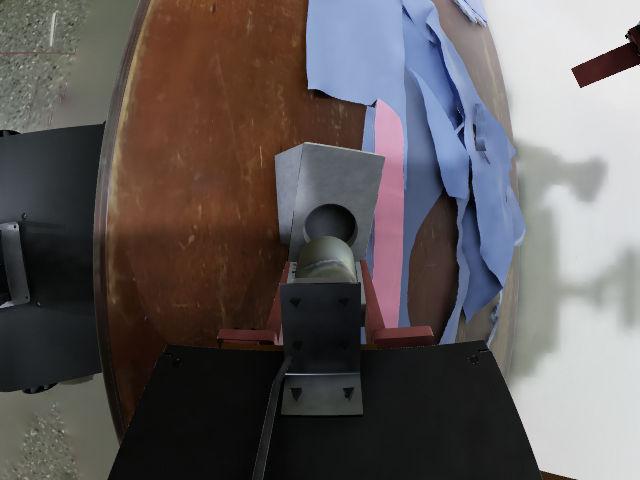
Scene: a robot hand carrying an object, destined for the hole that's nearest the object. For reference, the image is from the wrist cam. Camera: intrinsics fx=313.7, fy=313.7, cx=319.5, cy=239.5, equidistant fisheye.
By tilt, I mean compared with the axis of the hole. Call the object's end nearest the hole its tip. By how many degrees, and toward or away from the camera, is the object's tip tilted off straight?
3 degrees, toward the camera.
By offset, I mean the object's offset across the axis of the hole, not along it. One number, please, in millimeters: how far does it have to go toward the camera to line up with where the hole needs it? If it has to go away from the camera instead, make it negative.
+19.5 mm
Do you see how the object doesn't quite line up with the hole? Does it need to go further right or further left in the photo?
It needs to go further right.
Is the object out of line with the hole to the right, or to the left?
left
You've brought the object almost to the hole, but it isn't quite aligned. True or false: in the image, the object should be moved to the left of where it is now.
False
